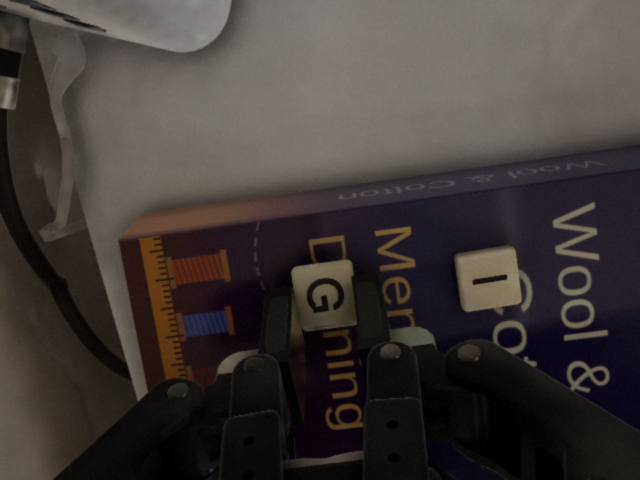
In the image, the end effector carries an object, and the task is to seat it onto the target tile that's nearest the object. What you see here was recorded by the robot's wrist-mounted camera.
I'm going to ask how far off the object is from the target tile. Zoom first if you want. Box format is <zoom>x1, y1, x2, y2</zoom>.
<zoom>240, 190, 410, 360</zoom>
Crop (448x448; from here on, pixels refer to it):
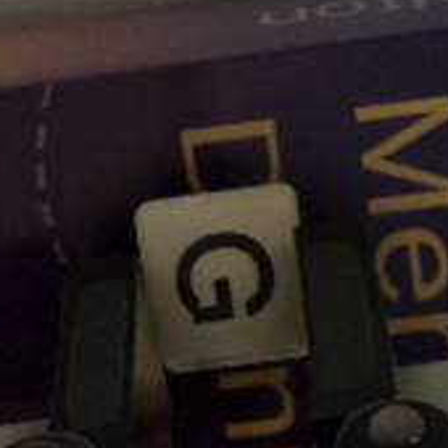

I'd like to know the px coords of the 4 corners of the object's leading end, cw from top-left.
x=135, y=202, x=294, y=181, x=315, y=338, x=158, y=359

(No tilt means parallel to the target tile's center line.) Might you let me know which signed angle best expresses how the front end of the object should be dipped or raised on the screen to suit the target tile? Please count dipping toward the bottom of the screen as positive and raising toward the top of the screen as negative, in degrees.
-6°

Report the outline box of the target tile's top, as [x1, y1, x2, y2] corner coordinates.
[141, 206, 318, 377]

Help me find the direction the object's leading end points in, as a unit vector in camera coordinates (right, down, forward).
[0.04, -0.06, 1.00]

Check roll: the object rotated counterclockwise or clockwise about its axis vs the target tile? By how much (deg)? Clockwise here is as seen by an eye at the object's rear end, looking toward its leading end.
0 degrees

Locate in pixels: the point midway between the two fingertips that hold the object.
x=231, y=315

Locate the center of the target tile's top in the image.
x=230, y=292

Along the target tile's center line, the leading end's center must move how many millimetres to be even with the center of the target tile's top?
Can't tell exactly from nearly end-on: probably 0 to 21 mm. A side view would help.

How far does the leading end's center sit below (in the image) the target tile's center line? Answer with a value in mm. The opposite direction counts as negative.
-4.3

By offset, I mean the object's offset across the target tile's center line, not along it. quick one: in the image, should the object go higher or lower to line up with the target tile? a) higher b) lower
b

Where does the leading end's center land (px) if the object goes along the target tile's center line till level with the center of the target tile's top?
x=227, y=259

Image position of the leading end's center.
x=225, y=270
